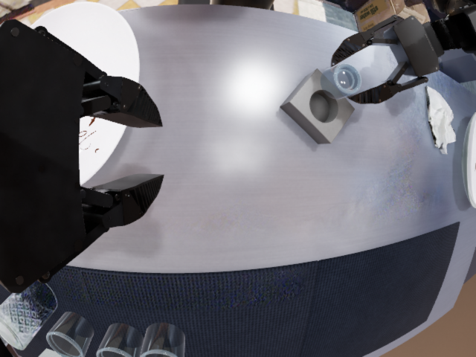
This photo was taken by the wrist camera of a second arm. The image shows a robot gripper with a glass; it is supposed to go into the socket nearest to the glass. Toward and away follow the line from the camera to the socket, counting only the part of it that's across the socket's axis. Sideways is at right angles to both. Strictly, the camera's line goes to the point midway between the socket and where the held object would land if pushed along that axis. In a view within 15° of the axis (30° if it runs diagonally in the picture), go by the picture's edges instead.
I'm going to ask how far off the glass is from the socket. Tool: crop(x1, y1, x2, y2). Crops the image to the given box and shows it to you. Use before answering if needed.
crop(280, 40, 390, 150)
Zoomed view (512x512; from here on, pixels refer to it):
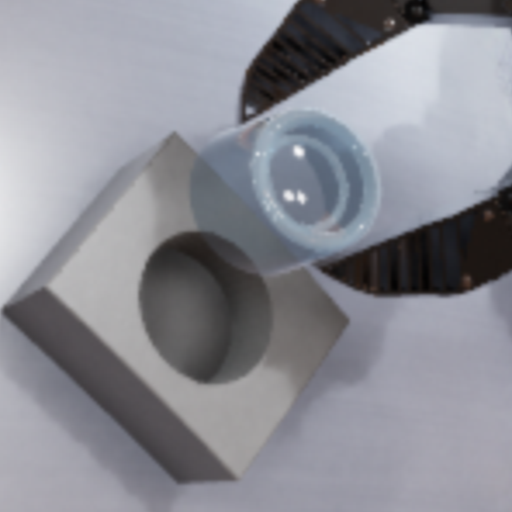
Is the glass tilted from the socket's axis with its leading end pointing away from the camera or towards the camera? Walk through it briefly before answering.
Leading end at (258, 200)
30 mm back along its center line: (300, 184)
If it were straight, that would be at (311, 176)
The difference has a component of 12.1 px towards the camera
At about 2.4 px/mm, that's 12.1 / 2.4 = 5.0 mm
Its tail end leans asin(5.0 / 30) = 10° that way, so its leading end points away from the camera
So: Away
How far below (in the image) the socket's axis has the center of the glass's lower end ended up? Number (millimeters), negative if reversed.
-25.9
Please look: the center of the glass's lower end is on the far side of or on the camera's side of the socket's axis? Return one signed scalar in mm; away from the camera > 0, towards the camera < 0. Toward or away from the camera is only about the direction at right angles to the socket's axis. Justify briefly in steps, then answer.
Leading end at (258, 200), socket at (208, 306)
Gap along the axis ≈ 11.7 mm
Pushed straight in, it lands at (240, 209)
Its miss has a component of 68.9 px away from the camera
Scale that way ≈ 2.4 px/mm
Offset = 68.9 / 2.4 = 28.7 mm
So: 28.7
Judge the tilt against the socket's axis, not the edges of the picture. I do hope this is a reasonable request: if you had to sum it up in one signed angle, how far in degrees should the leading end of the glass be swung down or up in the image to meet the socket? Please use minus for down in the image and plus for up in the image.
-2°
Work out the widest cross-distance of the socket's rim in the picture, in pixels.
159 px
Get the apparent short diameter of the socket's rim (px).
128 px
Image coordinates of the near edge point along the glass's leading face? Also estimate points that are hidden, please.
(196, 224)
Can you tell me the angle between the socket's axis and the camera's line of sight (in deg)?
33°
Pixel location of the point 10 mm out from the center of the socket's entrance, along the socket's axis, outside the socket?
(223, 301)
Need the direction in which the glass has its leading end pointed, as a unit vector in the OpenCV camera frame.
[-0.02, -0.23, 0.97]
